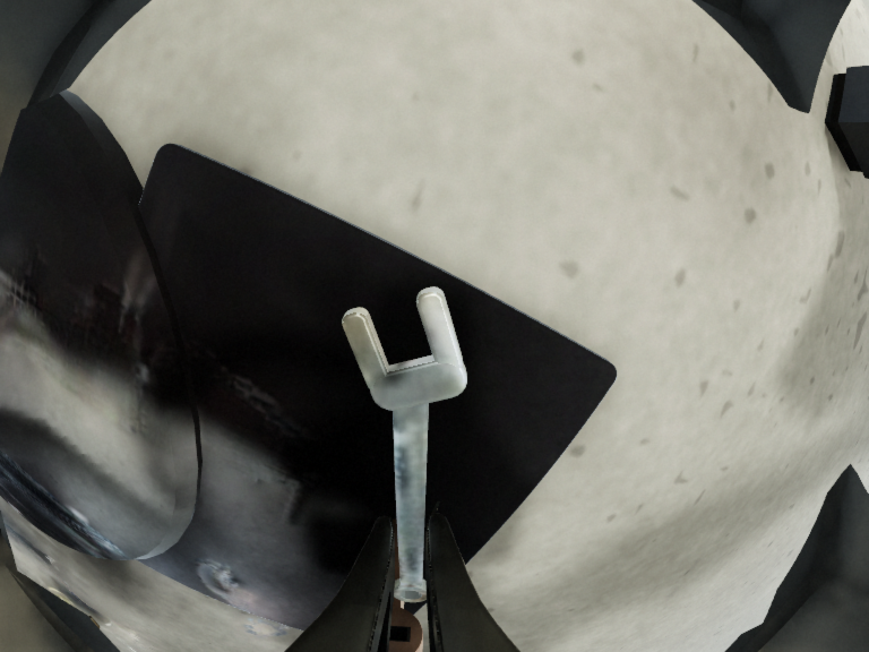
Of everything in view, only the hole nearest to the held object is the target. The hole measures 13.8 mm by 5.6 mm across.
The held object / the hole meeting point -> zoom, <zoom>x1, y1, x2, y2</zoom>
<zoom>310, 482, 480, 652</zoom>
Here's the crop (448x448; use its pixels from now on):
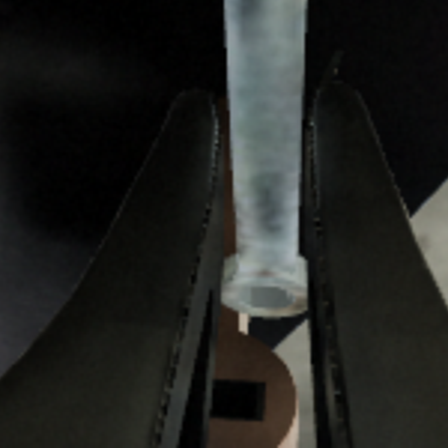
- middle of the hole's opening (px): (203,397)
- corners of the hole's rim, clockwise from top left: (154,376), (257,383), (255,418), (149,410)
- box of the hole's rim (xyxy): [149, 376, 257, 418]
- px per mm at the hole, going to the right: 7.5
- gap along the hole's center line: 11.3 mm
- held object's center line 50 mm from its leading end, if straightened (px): (267,52)
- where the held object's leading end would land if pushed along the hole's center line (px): (268,343)
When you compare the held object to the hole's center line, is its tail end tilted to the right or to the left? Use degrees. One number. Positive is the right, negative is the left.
-1
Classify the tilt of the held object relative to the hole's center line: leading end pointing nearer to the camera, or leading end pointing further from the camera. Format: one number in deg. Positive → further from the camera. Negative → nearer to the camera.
5
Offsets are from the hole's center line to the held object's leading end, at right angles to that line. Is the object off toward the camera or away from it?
away
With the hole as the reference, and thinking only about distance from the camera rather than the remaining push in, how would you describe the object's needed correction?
Closer to the camera
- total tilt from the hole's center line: 5 degrees
